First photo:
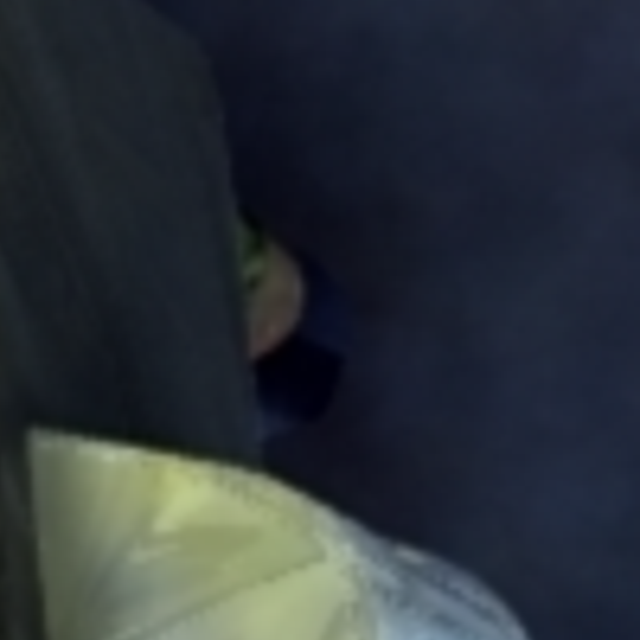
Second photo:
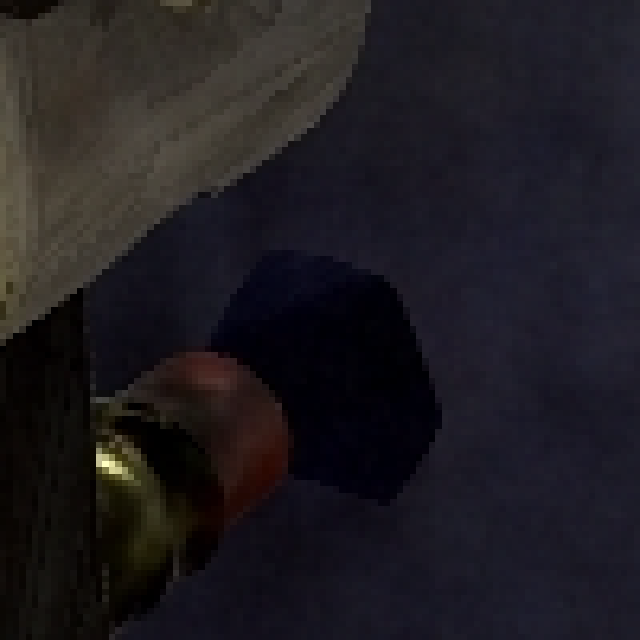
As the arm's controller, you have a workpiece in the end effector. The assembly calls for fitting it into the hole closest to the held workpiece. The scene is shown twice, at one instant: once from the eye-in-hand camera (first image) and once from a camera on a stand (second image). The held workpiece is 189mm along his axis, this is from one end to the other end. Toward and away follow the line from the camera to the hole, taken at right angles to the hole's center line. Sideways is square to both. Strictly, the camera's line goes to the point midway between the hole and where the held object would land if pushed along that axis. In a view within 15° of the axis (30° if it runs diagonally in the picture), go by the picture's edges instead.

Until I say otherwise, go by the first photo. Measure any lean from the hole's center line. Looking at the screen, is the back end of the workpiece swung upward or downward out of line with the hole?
upward

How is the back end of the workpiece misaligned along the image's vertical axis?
Tilted up

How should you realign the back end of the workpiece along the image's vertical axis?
Tilt it down

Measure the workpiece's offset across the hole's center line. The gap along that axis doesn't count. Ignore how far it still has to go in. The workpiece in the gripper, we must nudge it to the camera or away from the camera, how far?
Away from the camera, 0.7 mm.

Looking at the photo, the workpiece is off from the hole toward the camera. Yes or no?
Yes

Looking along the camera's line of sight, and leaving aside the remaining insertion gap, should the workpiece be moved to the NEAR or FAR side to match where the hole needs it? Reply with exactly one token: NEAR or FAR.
FAR

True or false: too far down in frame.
False

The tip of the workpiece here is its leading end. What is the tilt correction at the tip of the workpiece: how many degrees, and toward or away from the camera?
9.2° away from the camera

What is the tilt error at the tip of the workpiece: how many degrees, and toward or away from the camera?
9.2° toward the camera

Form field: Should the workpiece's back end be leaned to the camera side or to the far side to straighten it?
The back end should be leaned 9.2° to the camera side.
